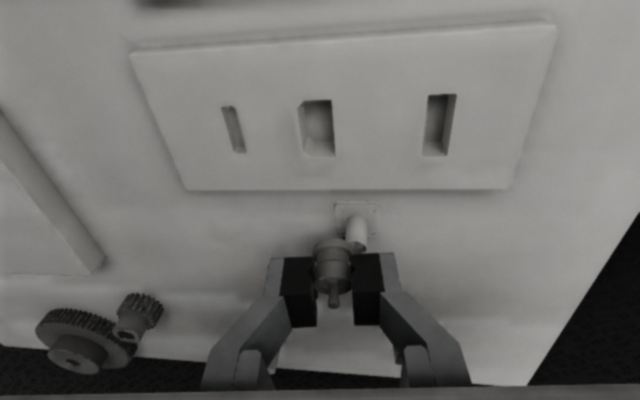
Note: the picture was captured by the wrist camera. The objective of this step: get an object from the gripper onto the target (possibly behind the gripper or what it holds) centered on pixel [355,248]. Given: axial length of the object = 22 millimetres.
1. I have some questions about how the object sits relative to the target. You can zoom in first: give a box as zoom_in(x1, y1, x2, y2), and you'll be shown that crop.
zoom_in(240, 170, 390, 320)
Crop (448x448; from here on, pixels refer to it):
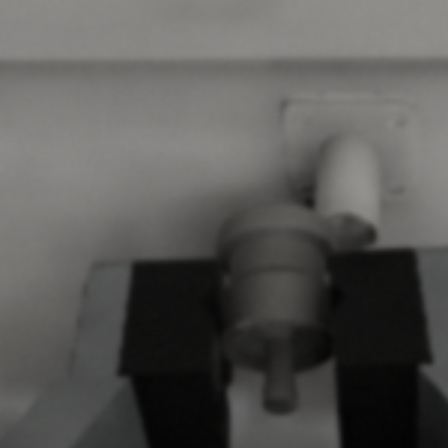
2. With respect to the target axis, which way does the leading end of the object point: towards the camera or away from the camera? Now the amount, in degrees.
8° towards
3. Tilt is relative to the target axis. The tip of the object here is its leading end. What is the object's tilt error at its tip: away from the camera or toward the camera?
The tip is off by 8° toward the camera.
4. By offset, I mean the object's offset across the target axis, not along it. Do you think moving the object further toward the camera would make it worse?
Yes
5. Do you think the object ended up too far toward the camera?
Yes
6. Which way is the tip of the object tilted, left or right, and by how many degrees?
Left, 7 degrees
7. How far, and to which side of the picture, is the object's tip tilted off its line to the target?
7° to the left
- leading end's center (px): (276, 236)
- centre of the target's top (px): (345, 233)
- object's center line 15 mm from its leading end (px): (278, 348)
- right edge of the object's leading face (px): (336, 236)
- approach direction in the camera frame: [0.12, -0.63, 0.77]
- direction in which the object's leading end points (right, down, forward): [0.01, -0.74, 0.67]
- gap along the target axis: 3.8 mm
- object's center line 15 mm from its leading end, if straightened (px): (263, 336)
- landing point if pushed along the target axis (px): (279, 213)
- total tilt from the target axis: 11°
